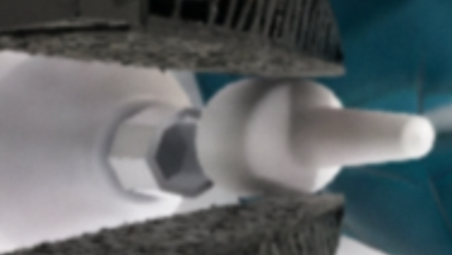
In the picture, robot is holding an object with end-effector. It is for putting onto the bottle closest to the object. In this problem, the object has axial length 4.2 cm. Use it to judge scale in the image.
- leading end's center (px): (249, 137)
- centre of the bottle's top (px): (190, 153)
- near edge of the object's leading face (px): (192, 135)
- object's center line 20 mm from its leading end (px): (324, 137)
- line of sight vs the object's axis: 32.4°
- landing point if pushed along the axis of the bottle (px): (230, 137)
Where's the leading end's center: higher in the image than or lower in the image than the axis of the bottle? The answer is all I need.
higher
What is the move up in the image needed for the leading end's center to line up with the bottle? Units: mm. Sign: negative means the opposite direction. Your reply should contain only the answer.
-3
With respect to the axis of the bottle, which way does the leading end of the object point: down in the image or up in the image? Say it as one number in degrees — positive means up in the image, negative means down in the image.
-1.1
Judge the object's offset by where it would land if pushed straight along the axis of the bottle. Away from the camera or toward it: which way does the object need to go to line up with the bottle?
toward
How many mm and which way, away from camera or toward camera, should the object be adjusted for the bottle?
7 mm toward the camera.
